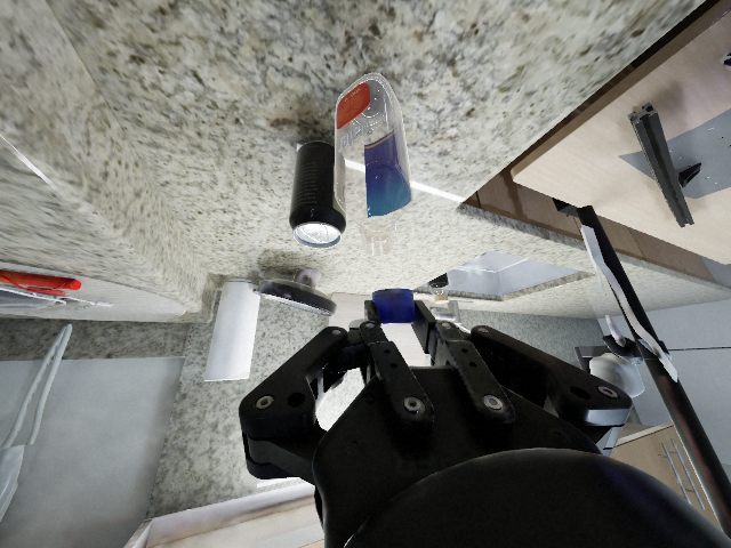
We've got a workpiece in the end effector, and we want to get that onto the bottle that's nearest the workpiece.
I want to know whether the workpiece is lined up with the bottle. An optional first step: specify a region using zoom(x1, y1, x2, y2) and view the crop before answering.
zoom(340, 230, 460, 350)
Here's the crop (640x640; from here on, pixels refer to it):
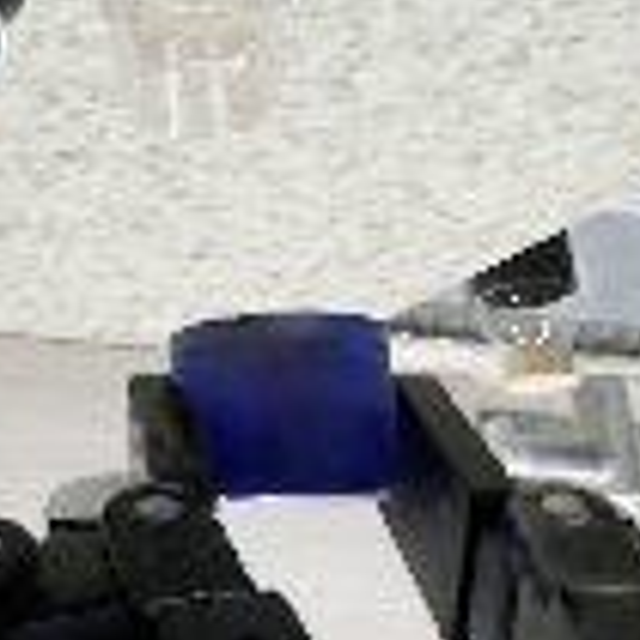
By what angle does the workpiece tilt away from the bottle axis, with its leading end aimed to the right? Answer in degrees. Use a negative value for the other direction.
+1.0
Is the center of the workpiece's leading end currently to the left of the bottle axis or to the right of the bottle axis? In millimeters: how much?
7.8 mm right
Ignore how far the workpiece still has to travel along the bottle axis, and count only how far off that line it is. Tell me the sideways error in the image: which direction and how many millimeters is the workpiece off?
Right, 7.8 mm
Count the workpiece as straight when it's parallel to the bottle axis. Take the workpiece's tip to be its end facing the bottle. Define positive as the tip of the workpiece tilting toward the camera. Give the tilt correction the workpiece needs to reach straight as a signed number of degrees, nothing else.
-5.2
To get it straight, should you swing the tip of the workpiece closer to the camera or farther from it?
farther
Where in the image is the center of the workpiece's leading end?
(276, 334)
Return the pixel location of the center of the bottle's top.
(204, 104)
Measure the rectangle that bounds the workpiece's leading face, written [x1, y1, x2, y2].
[166, 309, 387, 355]
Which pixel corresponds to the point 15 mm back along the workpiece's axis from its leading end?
(283, 441)
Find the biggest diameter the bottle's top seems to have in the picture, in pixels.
170
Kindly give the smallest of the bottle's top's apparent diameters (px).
79
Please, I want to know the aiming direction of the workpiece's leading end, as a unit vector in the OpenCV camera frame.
[-0.03, -0.96, 0.29]
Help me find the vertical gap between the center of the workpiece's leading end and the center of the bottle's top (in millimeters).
35.9
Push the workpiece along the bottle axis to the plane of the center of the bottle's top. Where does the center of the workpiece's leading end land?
(256, 107)
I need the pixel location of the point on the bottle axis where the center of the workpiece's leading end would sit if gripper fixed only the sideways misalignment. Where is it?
(220, 332)
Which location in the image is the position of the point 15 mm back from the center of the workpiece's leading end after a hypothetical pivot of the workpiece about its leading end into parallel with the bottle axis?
(285, 439)
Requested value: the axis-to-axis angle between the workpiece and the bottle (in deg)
5.3
